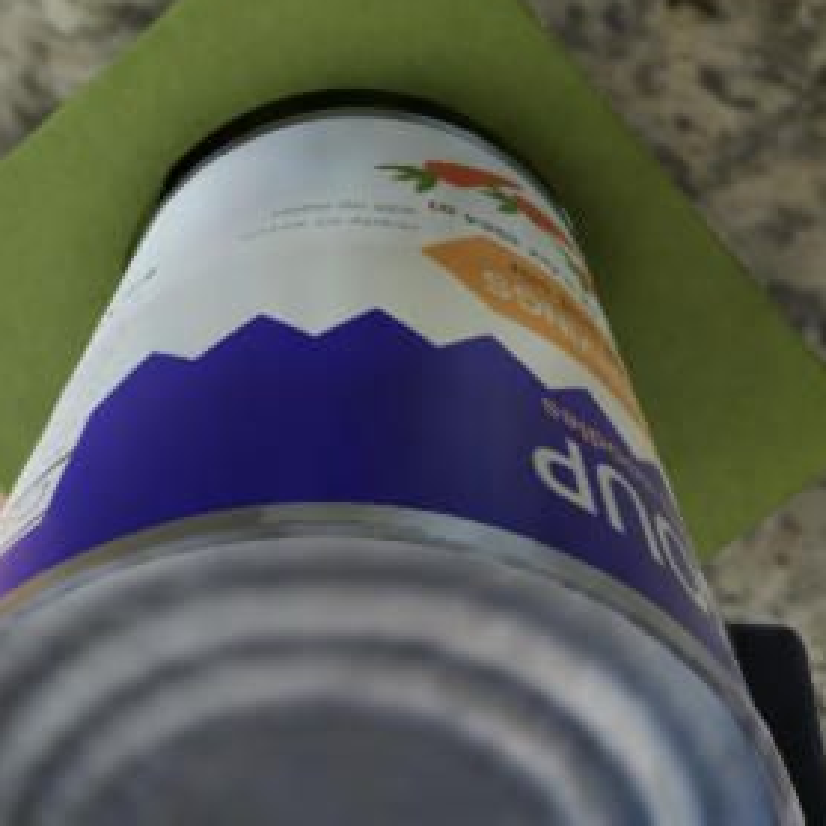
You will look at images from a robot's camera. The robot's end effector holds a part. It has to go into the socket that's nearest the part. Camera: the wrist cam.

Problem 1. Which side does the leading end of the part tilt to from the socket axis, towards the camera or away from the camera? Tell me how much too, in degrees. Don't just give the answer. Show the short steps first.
If it were straight, the part would be seen about 21° from end-on
It's seen about 24° from end-on
Its tail end leans 24 - 21 = 3° away from the camera, so its leading end points towards the camera
Final answer: Towards, 3°
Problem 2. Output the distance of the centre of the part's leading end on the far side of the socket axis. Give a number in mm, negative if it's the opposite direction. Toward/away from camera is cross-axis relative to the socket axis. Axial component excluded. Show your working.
Leading end at (360, 339), socket at (355, 321)
Gap along the axis ≈ 5.5 mm
Pushed straight in, it lands at (361, 326)
Its miss has a component of 4.2 px away from the camera
Scale that way ≈ 5.86 px/mm
Offset = 4.2 / 5.86 = 0.7 mm
Final answer: 0.7
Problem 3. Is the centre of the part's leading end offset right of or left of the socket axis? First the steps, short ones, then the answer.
Leading end at (360, 339), socket at (355, 321)
Gap along the axis ≈ 5.5 mm
Pushed straight in, it lands at (361, 326)
Its miss has a component of 6.6 px right
Scale that way ≈ 6.26 px/mm
Offset = 6.6 / 6.26 = 1.1 mm
Final answer: Right
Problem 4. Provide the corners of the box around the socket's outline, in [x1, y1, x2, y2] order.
[117, 89, 589, 531]
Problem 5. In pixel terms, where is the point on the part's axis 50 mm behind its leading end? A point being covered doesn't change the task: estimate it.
(351, 511)
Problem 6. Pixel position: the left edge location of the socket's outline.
(117, 305)
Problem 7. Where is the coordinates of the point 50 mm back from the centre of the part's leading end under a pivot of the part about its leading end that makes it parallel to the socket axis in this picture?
(350, 491)
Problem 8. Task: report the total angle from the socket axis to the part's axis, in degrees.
3°
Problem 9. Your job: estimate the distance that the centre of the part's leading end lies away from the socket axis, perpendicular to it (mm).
1.3 mm
